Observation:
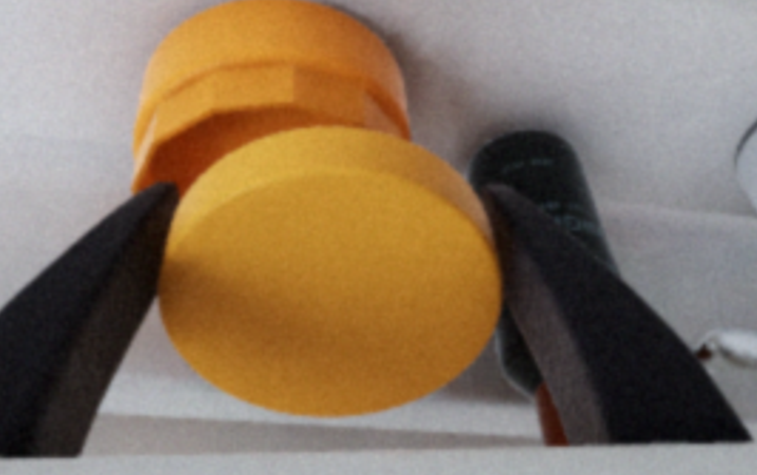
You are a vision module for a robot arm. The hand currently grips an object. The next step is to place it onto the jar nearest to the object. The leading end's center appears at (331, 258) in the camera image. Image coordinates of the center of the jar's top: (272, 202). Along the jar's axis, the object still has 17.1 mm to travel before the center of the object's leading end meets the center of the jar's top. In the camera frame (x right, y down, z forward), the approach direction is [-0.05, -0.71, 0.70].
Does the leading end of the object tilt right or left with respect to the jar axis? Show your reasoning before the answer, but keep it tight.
Leading end at (331, 258)
10 mm back along its center line: (331, 289)
If it were straight, that would be at (332, 295)
The difference has a component of 1.2 px left
At about 4.53 px/mm, that's 1.2 / 4.53 = 0.3 mm
Its tail end leans asin(0.3 / 10) = 2° that way, so its leading end points right
Answer: Right
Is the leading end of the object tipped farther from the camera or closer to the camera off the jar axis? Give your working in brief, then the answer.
Leading end at (331, 258)
10 mm back along its center line: (331, 289)
If it were straight, that would be at (332, 295)
The difference has a component of 5.1 px closer to the camera
At about 2.59 px/mm, that's 5.1 / 2.59 = 2.0 mm
Its tail end leans asin(2.0 / 10) = 12° that way, so its leading end points farther from the camera
Answer: Farther
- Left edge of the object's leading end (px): (169, 257)
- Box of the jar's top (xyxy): [132, 102, 406, 281]
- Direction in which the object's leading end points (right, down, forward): [-0.03, -0.56, 0.83]
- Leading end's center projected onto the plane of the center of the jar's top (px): (329, 201)
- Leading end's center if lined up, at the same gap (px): (270, 259)
